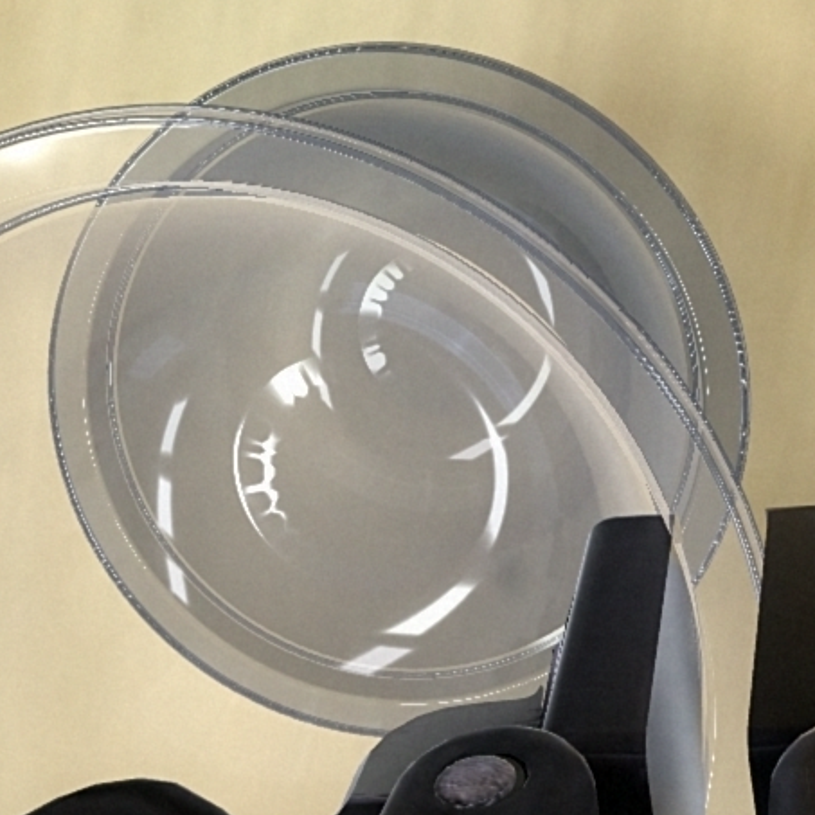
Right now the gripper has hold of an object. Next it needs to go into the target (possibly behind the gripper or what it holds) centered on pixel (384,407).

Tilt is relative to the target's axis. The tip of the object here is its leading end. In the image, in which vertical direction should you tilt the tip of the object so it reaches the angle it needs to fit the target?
Down

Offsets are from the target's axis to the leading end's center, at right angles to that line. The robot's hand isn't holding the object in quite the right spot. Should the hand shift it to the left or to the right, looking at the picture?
It should shift it to the left.

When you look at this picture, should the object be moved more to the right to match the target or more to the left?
left

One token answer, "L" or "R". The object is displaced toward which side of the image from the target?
R

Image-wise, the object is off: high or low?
Low

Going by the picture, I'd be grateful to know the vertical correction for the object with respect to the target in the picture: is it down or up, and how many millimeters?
Up, 2.6 mm

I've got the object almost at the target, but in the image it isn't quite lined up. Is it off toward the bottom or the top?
bottom

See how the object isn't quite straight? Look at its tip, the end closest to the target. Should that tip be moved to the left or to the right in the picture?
Left

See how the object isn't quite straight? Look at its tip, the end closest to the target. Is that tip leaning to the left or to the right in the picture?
Right
